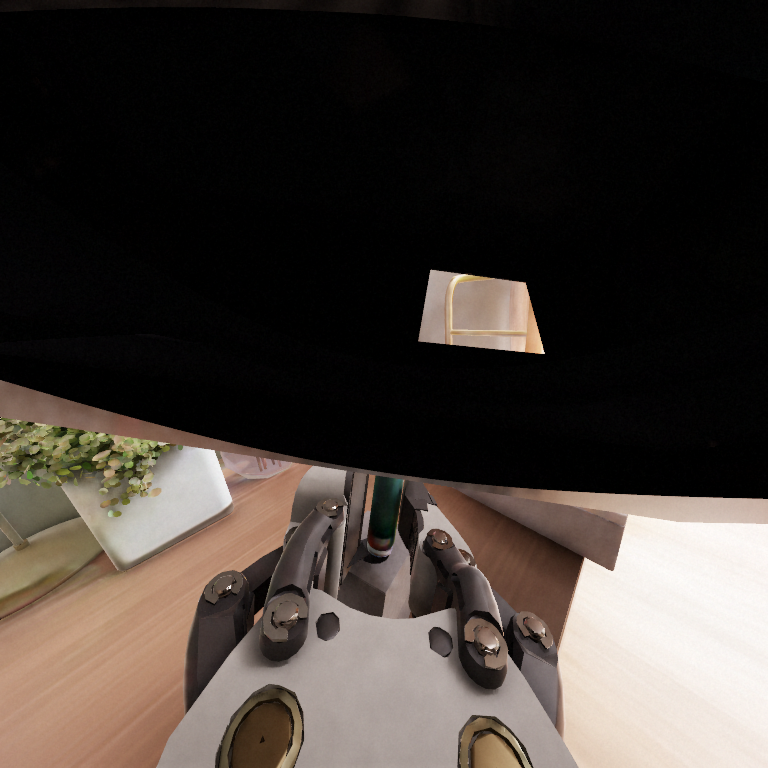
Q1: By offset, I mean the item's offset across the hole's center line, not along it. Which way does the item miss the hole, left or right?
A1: right
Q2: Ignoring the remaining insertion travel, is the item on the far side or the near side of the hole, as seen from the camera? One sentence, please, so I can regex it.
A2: It is on the near side.
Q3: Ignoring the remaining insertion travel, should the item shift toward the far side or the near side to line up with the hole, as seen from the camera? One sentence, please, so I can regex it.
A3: It should shift toward the far side.
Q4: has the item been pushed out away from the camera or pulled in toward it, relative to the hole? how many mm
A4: pulled in toward the camera, 2.1 mm
